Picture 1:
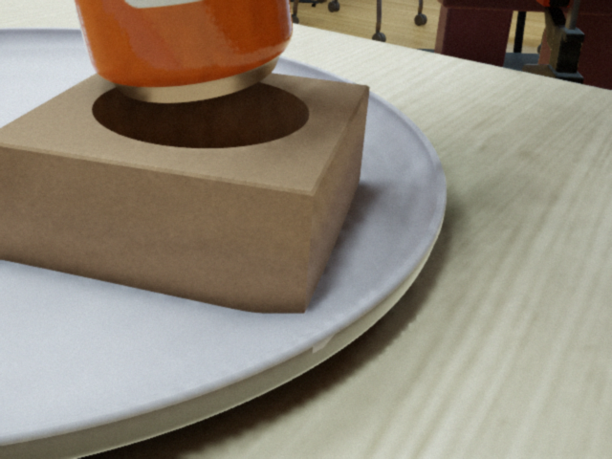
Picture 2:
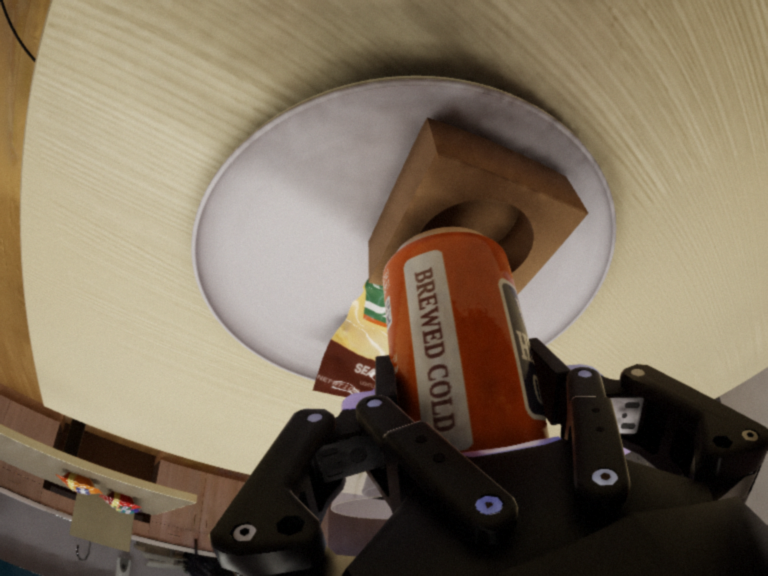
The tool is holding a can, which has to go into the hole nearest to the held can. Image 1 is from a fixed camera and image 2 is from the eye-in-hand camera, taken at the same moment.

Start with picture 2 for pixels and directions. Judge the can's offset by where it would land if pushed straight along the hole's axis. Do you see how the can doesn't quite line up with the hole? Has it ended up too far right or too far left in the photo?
It's ended up too far left.

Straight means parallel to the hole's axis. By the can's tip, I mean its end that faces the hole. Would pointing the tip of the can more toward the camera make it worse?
Yes

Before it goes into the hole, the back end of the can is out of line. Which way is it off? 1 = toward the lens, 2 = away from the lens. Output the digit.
2
